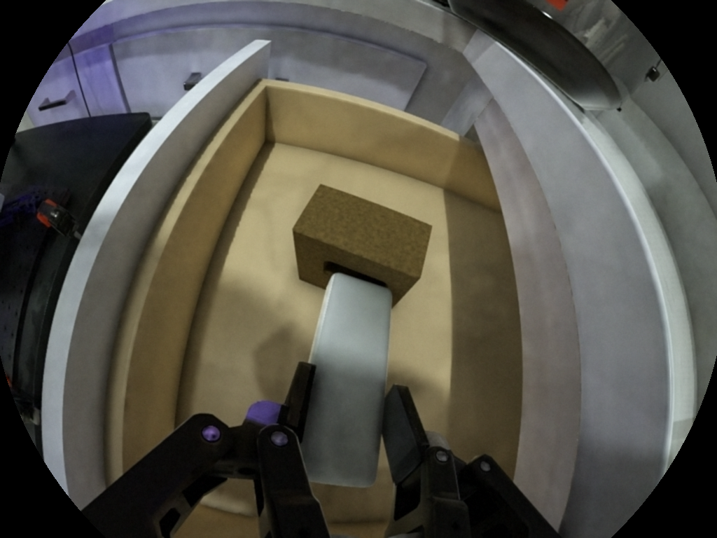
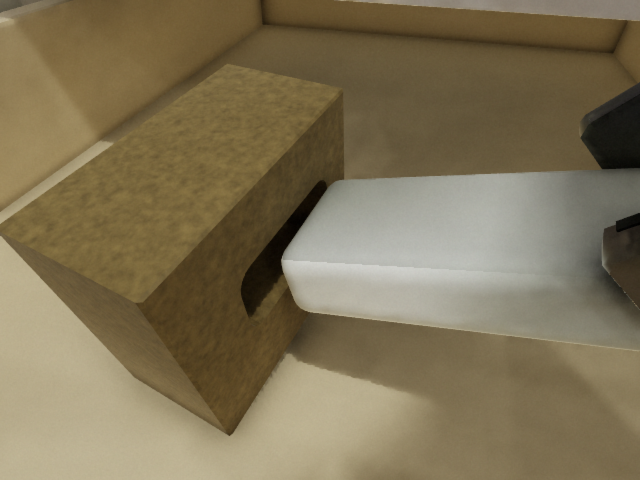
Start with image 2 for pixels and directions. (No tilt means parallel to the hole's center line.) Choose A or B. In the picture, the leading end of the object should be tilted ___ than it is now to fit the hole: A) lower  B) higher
B
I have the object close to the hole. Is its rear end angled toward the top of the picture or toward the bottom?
Top
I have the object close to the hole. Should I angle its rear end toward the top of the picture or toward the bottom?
Bottom
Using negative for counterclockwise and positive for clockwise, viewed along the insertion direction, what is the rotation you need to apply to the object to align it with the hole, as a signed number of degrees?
-7°
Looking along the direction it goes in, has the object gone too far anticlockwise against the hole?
No
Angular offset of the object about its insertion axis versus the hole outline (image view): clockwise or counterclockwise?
clockwise
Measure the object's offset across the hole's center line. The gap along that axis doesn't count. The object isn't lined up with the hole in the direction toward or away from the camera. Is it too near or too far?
Too far
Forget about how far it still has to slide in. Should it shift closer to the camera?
Yes
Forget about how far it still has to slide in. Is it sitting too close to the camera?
No
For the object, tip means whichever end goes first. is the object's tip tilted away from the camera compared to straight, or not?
yes
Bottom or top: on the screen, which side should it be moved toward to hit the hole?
bottom
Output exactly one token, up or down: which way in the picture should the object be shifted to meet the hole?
down
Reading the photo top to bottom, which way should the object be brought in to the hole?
Toward the bottom
